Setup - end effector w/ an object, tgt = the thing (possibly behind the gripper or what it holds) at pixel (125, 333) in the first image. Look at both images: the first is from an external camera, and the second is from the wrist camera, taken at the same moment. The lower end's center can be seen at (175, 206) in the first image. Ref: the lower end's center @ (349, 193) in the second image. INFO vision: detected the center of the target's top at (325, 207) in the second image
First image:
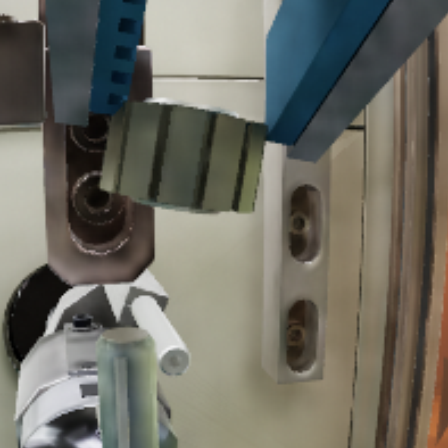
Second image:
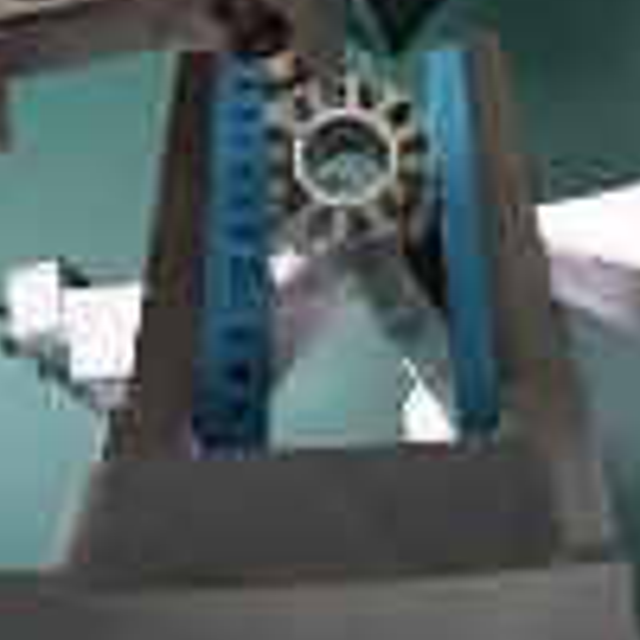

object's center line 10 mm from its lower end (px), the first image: (189, 118)
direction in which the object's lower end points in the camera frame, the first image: [-0.16, 0.97, 0.20]
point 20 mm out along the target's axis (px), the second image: (282, 147)
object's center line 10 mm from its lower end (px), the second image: (346, 160)
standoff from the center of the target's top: 15.8 mm
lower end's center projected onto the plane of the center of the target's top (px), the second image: (380, 237)
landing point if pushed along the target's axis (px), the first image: (176, 342)

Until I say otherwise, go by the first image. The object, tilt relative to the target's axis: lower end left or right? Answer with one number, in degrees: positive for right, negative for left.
-10

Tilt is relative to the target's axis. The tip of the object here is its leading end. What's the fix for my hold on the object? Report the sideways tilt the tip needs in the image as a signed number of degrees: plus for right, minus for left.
10°

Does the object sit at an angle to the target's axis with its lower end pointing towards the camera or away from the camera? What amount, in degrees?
0°

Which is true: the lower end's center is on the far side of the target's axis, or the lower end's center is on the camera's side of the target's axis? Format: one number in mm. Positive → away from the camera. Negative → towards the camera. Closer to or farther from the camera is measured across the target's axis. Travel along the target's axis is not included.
-3.9

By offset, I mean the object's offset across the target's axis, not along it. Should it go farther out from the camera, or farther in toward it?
Farther out from the camera, 3.9 mm.

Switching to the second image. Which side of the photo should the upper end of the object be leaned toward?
The left.

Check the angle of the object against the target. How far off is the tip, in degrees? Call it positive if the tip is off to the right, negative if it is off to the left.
-10°
